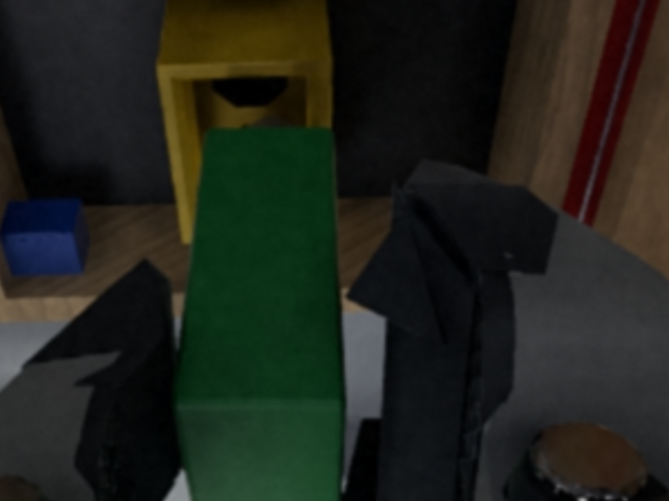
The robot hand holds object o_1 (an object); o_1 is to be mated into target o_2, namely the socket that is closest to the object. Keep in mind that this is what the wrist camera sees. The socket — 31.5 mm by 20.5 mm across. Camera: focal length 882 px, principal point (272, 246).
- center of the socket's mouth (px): (250, 160)
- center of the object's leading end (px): (272, 168)
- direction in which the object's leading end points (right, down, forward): [0.02, -0.70, 0.71]

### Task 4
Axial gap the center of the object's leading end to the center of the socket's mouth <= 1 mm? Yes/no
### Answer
no
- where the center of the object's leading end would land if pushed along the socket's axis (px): (272, 149)
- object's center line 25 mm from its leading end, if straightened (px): (273, 280)
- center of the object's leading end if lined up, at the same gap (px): (250, 180)

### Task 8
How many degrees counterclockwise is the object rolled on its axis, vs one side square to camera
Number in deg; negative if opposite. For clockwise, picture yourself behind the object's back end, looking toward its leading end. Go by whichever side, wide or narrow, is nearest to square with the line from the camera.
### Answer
+3

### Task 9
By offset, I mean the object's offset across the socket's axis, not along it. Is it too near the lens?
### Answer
Yes

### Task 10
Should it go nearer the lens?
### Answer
No

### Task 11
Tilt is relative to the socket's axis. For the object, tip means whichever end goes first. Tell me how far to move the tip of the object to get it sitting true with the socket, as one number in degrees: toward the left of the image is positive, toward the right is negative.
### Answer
2°

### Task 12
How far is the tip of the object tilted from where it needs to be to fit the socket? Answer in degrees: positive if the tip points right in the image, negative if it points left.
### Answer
+2°
